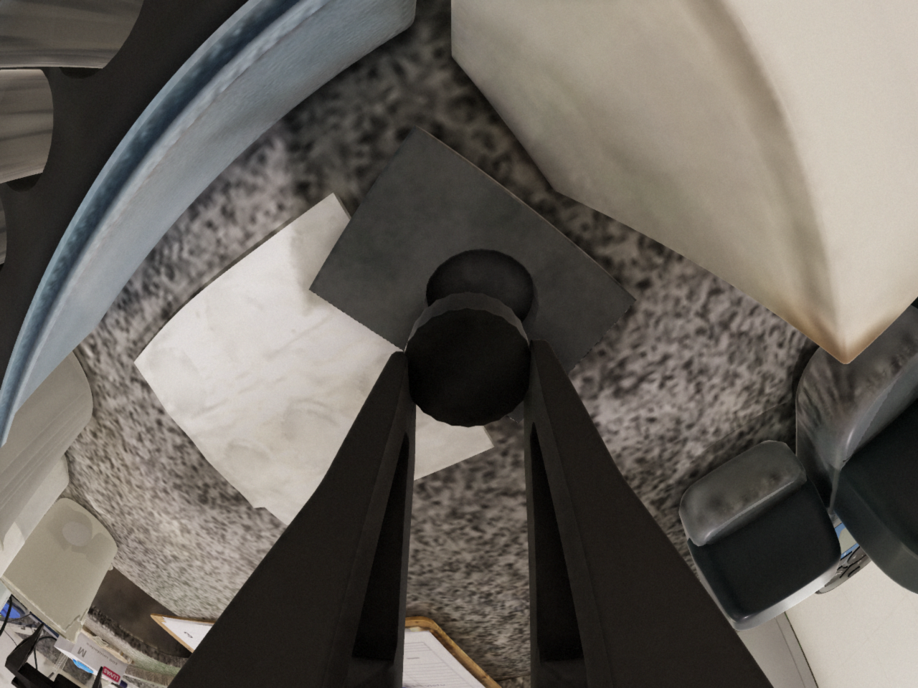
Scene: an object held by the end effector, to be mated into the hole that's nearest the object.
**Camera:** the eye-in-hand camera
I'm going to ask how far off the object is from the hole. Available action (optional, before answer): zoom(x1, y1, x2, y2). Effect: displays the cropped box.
zoom(340, 190, 560, 410)
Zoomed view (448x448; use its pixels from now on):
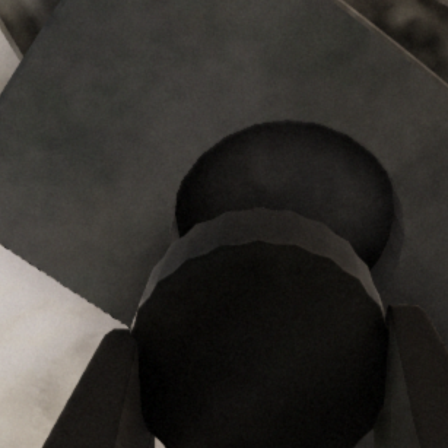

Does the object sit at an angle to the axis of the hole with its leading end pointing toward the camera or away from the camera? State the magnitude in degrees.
away, 4°

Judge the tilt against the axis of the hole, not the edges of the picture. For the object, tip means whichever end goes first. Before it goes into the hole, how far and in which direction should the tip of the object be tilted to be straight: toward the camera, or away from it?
4° toward the camera

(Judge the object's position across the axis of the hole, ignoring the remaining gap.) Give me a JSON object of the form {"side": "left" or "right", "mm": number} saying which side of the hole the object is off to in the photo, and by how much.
{"side": "left", "mm": 3.5}

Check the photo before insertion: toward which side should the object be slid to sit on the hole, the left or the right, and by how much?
The right, 3.5 mm

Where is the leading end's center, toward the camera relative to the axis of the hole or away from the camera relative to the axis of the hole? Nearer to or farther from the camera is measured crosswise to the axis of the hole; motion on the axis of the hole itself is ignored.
away

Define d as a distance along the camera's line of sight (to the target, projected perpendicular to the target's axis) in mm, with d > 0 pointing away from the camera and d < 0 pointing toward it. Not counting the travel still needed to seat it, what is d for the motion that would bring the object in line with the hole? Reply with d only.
-5.3

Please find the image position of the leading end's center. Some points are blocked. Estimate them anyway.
[260, 320]

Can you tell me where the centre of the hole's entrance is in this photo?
[287, 235]

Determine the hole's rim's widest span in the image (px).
235 px

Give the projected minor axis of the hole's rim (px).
218 px

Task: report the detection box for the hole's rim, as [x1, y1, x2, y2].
[169, 120, 404, 339]

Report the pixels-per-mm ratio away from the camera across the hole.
8.0

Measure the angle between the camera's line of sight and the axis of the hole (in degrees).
21°

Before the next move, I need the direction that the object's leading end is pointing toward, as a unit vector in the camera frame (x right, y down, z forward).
[0.02, -0.39, 0.92]

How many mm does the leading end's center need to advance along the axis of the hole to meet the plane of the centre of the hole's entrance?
10.9 mm

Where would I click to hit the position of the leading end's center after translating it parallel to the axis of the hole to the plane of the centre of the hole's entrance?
[260, 278]
